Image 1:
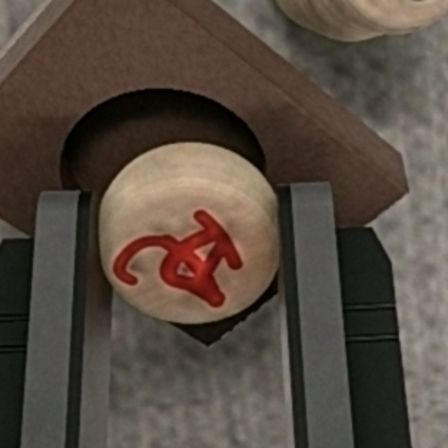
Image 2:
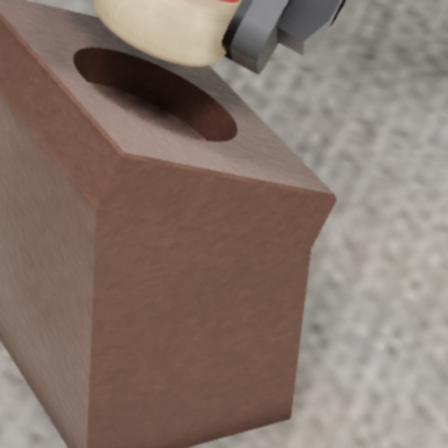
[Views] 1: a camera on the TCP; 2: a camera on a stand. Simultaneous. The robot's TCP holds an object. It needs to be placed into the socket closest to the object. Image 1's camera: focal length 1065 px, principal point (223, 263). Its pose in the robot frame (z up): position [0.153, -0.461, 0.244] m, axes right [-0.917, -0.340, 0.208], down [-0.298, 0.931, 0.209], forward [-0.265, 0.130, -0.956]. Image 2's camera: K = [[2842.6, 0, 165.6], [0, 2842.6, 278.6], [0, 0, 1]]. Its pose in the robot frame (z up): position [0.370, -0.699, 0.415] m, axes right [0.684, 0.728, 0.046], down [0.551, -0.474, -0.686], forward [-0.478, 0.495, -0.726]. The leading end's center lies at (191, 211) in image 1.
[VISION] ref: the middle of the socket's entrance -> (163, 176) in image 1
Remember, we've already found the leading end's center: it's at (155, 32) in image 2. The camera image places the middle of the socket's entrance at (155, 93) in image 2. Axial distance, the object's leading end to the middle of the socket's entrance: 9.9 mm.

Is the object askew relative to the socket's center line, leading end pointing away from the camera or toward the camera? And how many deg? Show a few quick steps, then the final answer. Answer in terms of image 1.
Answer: If it were straight, the object would be seen about 39° from end-on
It's seen about 34° from end-on
Its tail end leans 39 - 34 = 5° toward the camera, so its leading end points away from the camera
Answer: 5° away

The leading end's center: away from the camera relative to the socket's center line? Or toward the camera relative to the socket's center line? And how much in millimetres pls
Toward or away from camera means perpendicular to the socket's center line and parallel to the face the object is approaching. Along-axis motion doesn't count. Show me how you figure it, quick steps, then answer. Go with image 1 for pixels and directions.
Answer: Image 1: leading end at (191, 211), socket at (163, 176)
Image 2: leading end at (155, 32), socket at (155, 93)
Let g be the gap along the axis, d the offset away from image 1's camera, and s the offset to the right in image 1
s ≈ 4.3 mm
In image 1 it looks 4.6 mm out along the axis: 0.6 g + 0.8 d - 0.02 s = 4.6
In image 2 it looks 9.2 mm out along the axis: 0.95 g + 0.3 d + 0.07 s = 9.2
Solving: g = 9.9 mm, d = -1.5 mm
Answer: 1.5 mm toward
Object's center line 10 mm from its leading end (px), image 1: (189, 254)
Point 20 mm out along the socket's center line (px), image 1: (157, 267)
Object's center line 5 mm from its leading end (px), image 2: (167, 6)
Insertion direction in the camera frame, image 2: [-0.42, 0.83, 0.36]
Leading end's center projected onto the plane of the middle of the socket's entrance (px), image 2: (131, 83)
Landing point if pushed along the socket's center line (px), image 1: (193, 169)

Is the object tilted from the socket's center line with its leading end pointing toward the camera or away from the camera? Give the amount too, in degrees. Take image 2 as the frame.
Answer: 5° away

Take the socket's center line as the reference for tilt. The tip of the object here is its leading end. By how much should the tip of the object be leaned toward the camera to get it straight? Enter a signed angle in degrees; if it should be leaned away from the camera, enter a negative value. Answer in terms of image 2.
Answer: 5°
